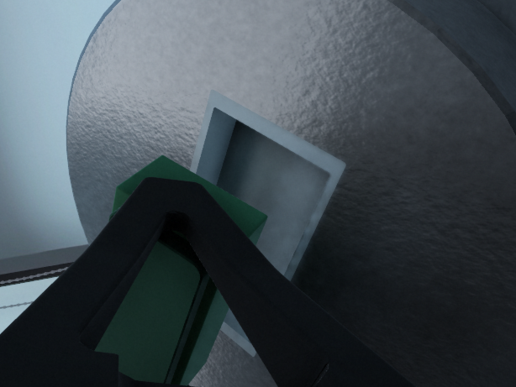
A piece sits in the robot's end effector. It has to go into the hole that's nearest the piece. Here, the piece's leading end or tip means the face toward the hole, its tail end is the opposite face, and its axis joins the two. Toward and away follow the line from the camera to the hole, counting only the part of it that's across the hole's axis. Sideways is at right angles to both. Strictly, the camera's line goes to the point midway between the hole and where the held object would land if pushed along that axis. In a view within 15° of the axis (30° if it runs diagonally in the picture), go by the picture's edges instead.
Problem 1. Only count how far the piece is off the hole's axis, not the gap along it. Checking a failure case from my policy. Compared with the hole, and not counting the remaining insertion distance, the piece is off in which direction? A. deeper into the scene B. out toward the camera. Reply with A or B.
A
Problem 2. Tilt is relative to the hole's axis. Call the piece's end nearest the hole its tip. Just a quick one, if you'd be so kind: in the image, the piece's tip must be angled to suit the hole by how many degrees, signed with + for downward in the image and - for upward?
+7°
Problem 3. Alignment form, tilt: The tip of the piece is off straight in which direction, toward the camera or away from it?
The tip is off straight by 2° away from the camera.
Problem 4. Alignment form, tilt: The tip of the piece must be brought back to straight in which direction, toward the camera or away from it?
The tip must be brought back 2° toward the camera.
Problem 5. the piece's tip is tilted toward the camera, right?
no
